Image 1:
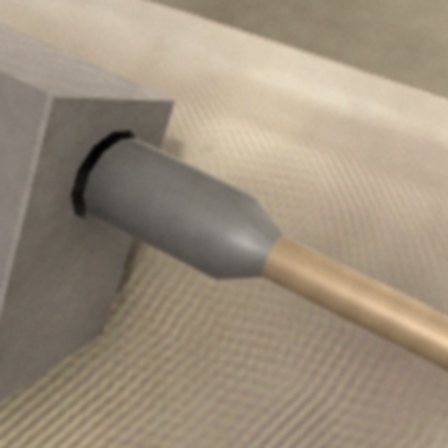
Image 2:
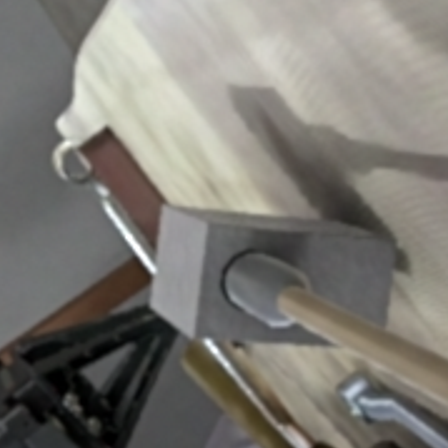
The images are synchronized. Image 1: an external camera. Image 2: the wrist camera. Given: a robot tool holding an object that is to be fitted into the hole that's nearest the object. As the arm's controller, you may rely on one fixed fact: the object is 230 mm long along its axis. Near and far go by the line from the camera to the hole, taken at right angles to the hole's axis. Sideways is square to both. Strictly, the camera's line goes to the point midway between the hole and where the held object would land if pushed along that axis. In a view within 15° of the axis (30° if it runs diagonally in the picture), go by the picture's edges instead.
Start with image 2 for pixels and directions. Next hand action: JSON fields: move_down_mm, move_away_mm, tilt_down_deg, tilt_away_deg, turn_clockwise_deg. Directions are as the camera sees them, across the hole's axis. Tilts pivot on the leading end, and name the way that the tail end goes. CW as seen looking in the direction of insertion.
{"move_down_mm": 0.1, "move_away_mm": 0.2, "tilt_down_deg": 0, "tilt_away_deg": -1, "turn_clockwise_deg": 0}
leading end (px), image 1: (116, 178)
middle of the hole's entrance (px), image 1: (109, 175)
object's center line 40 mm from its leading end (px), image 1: (345, 292)
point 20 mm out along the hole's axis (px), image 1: (219, 229)
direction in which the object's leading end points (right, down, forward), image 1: [-0.89, -0.42, 0.16]
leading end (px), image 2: (252, 280)
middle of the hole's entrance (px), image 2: (251, 280)
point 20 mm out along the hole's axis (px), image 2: (278, 294)
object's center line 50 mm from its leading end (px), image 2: (328, 320)
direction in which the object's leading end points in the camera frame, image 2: [-0.31, 0.08, 0.95]
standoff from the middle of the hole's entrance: 1.3 mm
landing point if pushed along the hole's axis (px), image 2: (251, 279)
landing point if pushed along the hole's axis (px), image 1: (110, 175)
